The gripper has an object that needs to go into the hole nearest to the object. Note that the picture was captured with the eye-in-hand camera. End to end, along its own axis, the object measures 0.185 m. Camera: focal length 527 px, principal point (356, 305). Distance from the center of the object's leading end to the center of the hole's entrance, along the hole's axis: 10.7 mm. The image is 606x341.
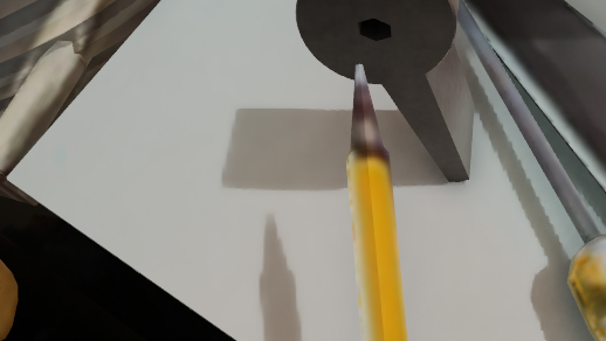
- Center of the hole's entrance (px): (374, 29)
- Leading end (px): (359, 65)
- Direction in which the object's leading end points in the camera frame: [-0.08, -0.98, 0.17]
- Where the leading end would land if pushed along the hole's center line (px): (364, 30)
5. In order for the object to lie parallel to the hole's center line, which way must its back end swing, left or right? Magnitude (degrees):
Left, 12.3°
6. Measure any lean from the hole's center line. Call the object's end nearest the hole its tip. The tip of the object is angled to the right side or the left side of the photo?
It is angled to the left side.
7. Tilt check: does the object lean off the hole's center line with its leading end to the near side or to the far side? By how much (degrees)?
Near side, 6.0°
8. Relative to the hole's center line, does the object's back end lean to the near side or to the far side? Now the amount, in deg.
Far side, 6.0°
